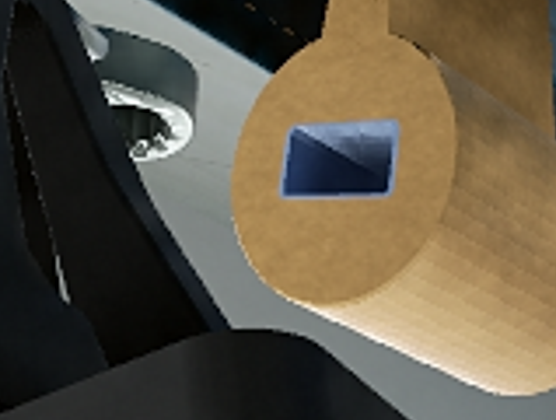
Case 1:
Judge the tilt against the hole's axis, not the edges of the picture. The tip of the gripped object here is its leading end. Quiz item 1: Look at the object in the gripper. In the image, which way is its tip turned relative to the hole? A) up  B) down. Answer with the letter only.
B

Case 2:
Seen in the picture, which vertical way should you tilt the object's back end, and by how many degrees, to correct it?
Down, 9°

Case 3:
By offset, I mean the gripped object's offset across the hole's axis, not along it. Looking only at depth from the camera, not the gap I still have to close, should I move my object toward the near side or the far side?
Toward the far side.

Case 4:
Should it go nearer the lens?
No

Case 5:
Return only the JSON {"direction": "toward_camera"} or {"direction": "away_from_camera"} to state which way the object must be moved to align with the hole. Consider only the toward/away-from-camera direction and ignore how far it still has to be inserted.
{"direction": "away_from_camera"}

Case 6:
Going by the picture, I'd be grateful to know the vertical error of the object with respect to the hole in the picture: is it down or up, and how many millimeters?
Down, 8.0 mm

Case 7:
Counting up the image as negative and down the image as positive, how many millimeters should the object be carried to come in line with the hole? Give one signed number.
-8.0 mm

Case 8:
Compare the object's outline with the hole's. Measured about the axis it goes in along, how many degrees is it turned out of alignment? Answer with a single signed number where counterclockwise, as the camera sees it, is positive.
+14 degrees

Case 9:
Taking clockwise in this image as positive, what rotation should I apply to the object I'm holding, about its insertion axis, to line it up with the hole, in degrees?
+14°
